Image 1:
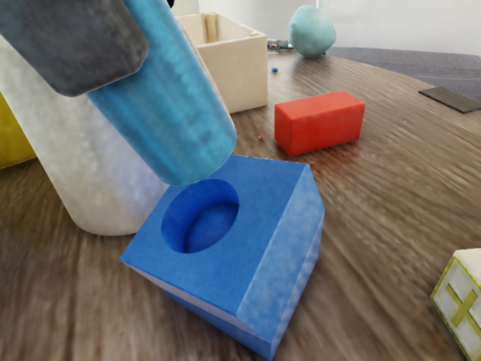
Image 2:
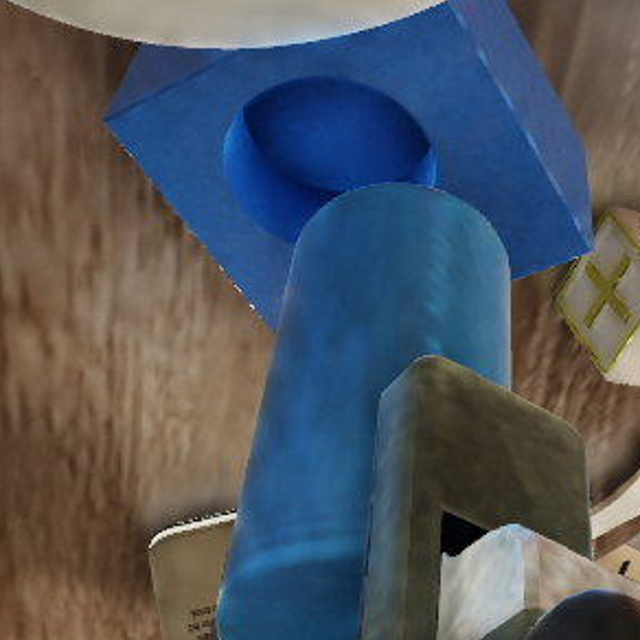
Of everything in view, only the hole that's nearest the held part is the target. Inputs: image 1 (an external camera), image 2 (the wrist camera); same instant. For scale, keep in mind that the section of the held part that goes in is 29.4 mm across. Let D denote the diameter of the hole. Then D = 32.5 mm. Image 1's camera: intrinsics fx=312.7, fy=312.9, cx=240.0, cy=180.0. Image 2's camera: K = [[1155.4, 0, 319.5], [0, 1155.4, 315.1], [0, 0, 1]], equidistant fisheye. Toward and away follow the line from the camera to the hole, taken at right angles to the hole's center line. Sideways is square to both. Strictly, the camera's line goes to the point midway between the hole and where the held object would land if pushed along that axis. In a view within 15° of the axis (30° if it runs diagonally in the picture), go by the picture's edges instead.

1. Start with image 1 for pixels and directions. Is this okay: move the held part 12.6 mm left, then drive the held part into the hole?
No. Tilt the held part's back end 2° to the near side, pivoting on its leading end. Then make that move, and push it straight in.

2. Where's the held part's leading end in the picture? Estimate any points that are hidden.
(196, 151)

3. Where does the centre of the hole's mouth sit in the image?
(199, 213)

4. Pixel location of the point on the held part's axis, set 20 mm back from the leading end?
(162, 102)

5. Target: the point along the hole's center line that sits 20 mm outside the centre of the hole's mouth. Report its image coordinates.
(170, 180)

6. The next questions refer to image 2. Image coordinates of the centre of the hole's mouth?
(328, 169)

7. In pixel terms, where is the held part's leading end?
(400, 270)

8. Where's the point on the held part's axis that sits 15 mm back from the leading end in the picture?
(393, 343)

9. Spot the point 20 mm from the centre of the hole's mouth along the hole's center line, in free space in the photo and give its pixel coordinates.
(311, 251)

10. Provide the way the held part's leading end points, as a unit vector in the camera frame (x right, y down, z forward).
[0.12, -0.64, 0.76]

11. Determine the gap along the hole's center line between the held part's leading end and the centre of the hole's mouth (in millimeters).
23.0 mm

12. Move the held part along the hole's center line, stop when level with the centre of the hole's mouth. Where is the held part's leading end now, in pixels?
(411, 173)

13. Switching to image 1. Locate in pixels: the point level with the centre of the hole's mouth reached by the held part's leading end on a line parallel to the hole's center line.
(225, 192)
